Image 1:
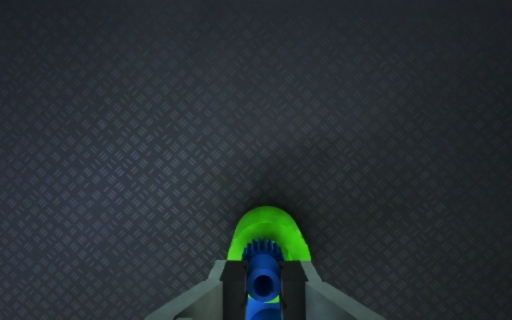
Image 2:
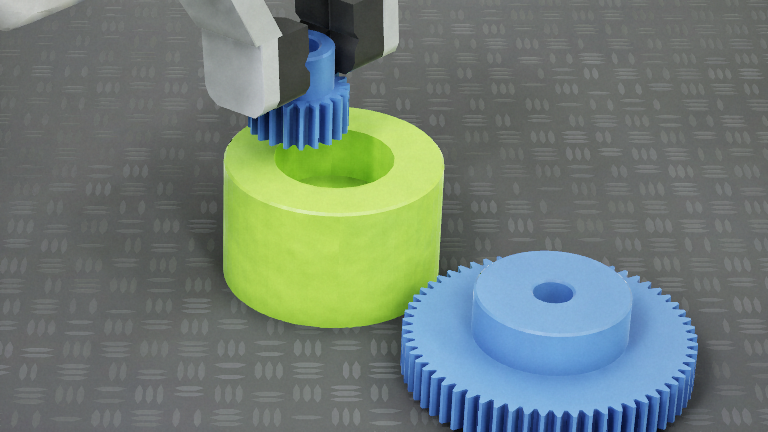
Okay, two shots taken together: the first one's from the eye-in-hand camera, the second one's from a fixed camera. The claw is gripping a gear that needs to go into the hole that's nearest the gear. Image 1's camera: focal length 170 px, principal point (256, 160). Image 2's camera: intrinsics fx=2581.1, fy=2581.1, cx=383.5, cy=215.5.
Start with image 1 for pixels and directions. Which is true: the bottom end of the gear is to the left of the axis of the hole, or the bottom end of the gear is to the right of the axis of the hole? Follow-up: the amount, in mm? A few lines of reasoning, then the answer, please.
Leading end at (262, 256), hole at (268, 263)
Gap along the axis ≈ 6.4 mm
Pushed straight in, it lands at (262, 250)
Its miss has a component of 5.8 px to the left
Scale that way ≈ 1.72 px/mm
Offset = 5.8 / 1.72 = 3.4 mm
=> left, 3.4 mm
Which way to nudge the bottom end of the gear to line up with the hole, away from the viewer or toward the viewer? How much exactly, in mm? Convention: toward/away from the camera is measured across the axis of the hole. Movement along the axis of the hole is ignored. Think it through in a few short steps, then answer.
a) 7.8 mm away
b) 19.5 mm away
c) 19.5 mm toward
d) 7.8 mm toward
Image 1: leading end at (262, 256), hole at (268, 263)
Image 2: leading end at (298, 125), hole at (334, 157)
Let g be the gap along the axis, d the offset away from image 1's camera, and s the offset to the right in image 1
s ≈ -3.3 mm
In image 1 it looks -3.0 mm out along the axis: 0.55 g + 0.83 d + 0.02 s = -3.0
In image 2 it looks 6.8 mm out along the axis: 0.87 g - 0.31 d + 0.38 s = 6.8
Solving: g = 6.5 mm, d = -7.8 mm
=> a
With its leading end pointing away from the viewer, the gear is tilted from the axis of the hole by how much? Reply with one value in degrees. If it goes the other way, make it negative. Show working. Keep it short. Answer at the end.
Leading end at (262, 256)
20 mm back along its center line: (263, 285)
If it were straight, that would be at (263, 285)
The difference has a component of 0.4 px toward the viewer
At about 2.29 px/mm, that's 0.4 / 2.29 = 0.2 mm
Its back end leans asin(0.2 / 20) = 1° that way, so its leading end points away from the viewer
=> 1
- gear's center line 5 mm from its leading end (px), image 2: (298, 105)
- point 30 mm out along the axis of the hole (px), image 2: (337, 36)
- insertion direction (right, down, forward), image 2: [-0.04, 0.86, 0.51]
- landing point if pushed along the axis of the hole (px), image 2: (297, 151)
